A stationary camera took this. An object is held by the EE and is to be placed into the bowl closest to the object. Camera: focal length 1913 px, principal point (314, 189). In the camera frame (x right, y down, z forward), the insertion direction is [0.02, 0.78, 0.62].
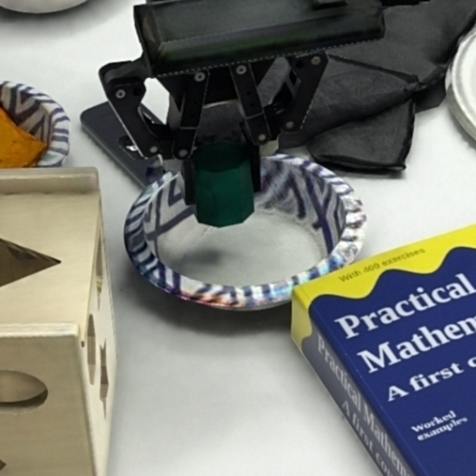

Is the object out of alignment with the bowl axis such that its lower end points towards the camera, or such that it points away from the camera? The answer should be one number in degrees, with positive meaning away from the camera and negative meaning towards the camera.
-8

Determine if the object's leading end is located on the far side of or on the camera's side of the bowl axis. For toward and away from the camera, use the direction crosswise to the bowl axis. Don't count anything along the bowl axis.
far side

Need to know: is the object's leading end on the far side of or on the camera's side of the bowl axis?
far side

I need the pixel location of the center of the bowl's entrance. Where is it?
(244, 219)

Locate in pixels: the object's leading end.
(223, 211)

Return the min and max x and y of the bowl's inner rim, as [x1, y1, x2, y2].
[144, 158, 345, 286]

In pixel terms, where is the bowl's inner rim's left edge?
(143, 225)

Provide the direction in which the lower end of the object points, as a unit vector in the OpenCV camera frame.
[0.06, 0.86, 0.50]

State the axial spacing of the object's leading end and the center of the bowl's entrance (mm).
3.4 mm

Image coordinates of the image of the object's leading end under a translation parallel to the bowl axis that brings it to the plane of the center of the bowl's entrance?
(223, 215)

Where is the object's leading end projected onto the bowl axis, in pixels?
(244, 215)
